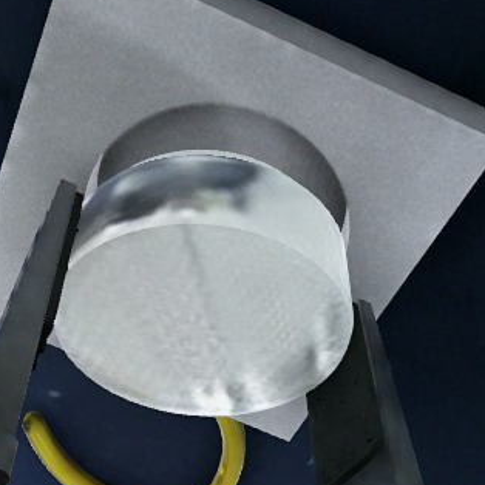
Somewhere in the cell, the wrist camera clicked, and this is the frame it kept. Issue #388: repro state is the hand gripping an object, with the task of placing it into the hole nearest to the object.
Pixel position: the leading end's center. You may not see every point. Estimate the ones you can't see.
(205, 245)
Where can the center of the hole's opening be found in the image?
(213, 230)
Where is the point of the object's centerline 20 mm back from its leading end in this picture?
(201, 302)
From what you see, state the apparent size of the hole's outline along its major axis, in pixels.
268
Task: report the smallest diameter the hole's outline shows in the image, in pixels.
231
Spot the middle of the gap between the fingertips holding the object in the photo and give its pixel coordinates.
(202, 281)
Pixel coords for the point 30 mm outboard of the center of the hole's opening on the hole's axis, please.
(200, 292)
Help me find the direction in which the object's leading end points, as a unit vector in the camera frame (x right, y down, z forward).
[0.07, -0.71, 0.70]
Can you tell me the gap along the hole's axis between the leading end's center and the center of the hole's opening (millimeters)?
8.1
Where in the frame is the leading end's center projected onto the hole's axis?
(210, 245)
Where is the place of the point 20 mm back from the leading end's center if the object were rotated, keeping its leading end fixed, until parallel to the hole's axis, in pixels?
(196, 287)
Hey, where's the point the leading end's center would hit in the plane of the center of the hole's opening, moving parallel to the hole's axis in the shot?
(209, 229)
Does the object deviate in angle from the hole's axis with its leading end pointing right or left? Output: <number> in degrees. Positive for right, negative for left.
-6
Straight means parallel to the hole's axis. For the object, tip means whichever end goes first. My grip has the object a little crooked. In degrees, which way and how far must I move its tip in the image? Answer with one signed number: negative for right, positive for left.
-6°
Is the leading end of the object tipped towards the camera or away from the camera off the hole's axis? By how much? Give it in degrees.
12° towards
